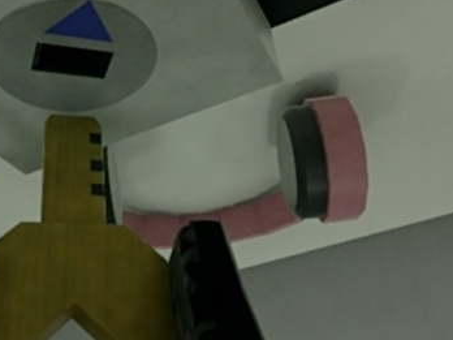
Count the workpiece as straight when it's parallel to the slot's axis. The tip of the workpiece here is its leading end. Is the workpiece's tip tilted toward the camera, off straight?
No.
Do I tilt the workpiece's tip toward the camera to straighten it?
Yes.
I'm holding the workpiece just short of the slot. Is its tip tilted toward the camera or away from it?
Away from the camera.
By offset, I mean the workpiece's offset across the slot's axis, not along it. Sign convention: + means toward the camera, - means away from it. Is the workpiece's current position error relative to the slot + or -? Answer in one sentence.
The error is -.
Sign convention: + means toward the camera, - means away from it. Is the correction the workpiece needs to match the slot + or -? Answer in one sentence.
The correction is +.
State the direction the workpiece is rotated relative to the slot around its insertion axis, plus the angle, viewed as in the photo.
counterclockwise, 5.9°
